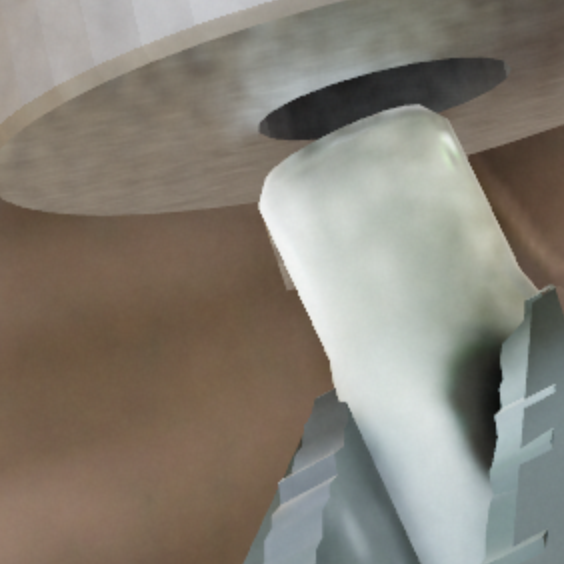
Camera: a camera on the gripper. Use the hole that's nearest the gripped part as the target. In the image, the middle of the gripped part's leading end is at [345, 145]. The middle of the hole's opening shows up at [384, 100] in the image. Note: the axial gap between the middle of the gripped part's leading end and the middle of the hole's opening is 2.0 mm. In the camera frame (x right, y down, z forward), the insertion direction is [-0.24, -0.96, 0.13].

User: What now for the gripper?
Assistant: Tilt the gripped part's back end 11° left, pivoting on its leading end. Shift the gripped part 2.1 mm right and 2.0 mm to the far side. Then slide it straight in.
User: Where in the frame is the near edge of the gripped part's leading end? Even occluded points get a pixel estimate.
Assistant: [338, 124]
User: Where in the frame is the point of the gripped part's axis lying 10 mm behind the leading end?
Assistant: [444, 355]
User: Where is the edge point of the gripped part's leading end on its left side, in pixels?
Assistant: [250, 189]
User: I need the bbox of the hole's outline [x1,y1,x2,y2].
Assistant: [258, 57, 511, 140]
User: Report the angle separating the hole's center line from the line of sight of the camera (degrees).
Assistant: 77
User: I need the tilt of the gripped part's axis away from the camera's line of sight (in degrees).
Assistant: 79
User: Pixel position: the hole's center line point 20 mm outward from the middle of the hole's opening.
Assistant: [494, 545]
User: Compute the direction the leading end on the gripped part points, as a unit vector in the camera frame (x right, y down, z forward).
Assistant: [-0.43, -0.90, 0.12]
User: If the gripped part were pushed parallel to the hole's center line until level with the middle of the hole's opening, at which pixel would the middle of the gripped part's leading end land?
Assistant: [334, 102]
